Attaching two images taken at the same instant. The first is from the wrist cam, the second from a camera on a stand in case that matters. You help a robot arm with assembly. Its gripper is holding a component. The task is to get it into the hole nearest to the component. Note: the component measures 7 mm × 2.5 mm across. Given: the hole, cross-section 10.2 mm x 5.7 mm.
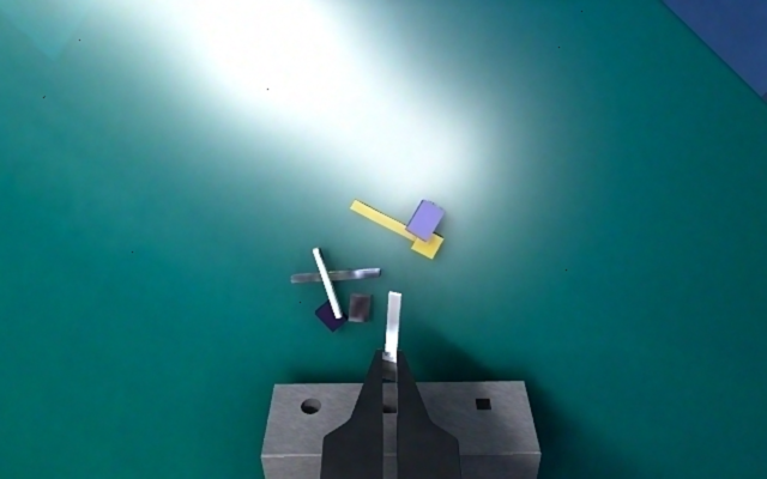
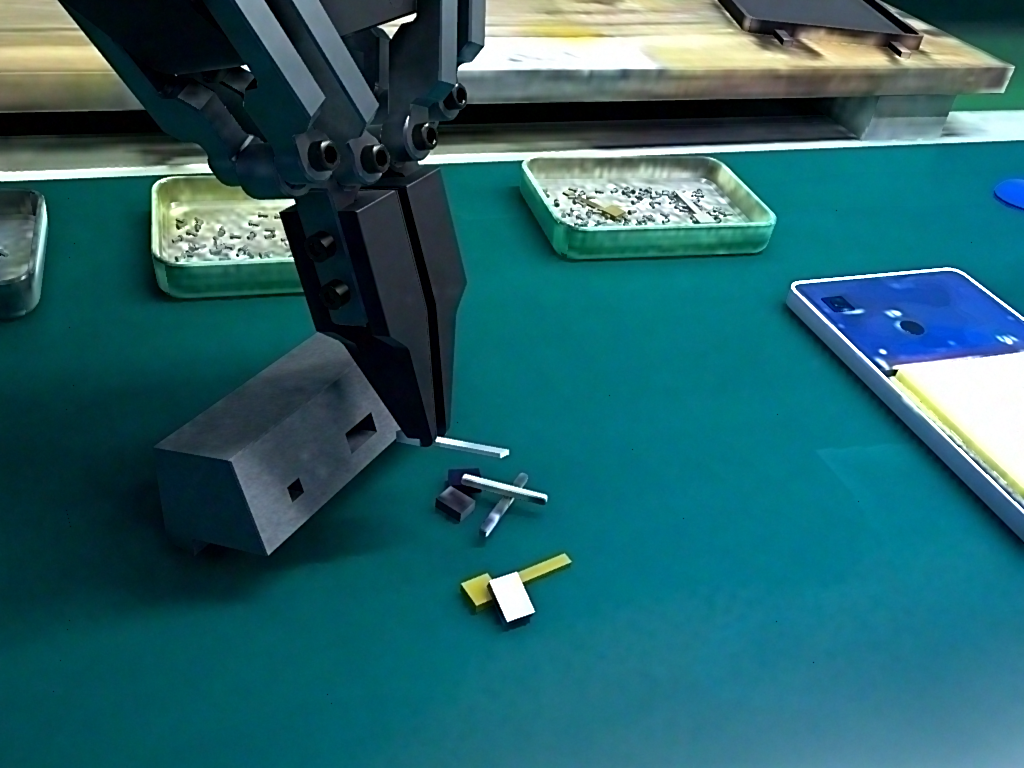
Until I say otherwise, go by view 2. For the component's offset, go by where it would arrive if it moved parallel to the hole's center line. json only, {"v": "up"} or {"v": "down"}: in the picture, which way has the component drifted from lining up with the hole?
{"v": "up"}
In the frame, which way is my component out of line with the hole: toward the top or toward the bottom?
top
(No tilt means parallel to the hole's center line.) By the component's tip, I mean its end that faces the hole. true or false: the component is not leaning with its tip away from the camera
false
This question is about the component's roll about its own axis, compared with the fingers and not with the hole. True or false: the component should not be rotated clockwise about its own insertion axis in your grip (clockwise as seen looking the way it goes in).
True
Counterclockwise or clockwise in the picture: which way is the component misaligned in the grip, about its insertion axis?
clockwise
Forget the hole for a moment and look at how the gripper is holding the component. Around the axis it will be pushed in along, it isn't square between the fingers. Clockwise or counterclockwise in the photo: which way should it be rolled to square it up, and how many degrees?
counterclockwise, 16.5 degrees
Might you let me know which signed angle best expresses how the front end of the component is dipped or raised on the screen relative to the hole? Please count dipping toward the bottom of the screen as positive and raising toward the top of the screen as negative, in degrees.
-2.1°
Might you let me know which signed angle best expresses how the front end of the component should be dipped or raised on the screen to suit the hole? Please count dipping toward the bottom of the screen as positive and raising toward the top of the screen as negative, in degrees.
+2.1°
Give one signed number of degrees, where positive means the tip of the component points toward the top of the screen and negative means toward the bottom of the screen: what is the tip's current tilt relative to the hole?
2.1
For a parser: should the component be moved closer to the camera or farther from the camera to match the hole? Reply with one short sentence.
It should be moved closer to the camera.
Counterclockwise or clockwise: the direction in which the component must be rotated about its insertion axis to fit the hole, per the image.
counterclockwise
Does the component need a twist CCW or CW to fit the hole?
It needs a 16.3° twist CCW.
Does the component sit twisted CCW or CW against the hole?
It sits twisted 16.3° CW.
